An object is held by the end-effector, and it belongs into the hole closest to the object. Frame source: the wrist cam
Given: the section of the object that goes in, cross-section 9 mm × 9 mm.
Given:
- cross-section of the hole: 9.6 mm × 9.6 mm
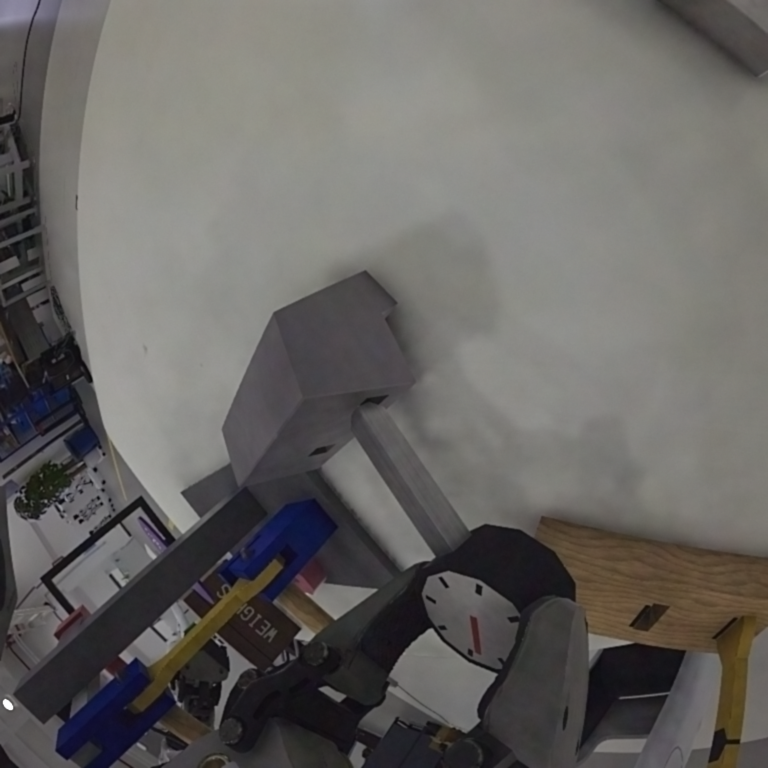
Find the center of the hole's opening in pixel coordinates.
[371, 403]
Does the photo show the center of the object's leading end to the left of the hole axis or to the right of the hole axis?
left
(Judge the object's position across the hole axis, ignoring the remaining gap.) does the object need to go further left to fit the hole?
no
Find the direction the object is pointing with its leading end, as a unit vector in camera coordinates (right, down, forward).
[-0.55, -0.79, 0.28]
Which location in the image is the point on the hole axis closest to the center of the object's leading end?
[374, 411]
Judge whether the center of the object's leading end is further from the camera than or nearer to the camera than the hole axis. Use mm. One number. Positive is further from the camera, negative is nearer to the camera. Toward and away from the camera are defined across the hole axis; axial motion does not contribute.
-9.5
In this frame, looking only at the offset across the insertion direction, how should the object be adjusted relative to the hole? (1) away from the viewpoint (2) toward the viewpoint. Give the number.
1
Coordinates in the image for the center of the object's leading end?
[360, 407]
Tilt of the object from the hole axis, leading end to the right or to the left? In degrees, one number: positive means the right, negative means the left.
-9.7
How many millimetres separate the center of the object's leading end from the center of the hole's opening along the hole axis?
2.9 mm
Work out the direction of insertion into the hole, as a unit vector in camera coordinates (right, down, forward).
[-0.40, -0.86, 0.33]
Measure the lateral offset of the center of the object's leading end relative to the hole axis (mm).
10.3 mm
